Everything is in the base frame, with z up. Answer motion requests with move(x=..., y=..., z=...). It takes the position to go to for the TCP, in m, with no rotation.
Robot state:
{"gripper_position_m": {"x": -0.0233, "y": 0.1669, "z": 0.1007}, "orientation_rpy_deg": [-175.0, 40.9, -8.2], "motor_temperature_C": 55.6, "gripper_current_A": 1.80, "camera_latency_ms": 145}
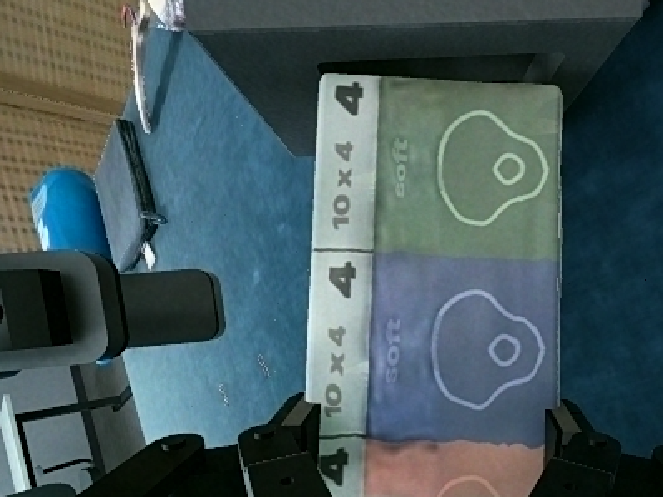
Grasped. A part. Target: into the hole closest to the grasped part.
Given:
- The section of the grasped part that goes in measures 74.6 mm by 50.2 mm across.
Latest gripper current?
1.80 A
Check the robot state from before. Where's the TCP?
{"x": -0.0233, "y": 0.1669, "z": 0.1007}
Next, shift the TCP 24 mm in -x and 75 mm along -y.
move(x=-0.0473, y=0.0919, z=0.1007)
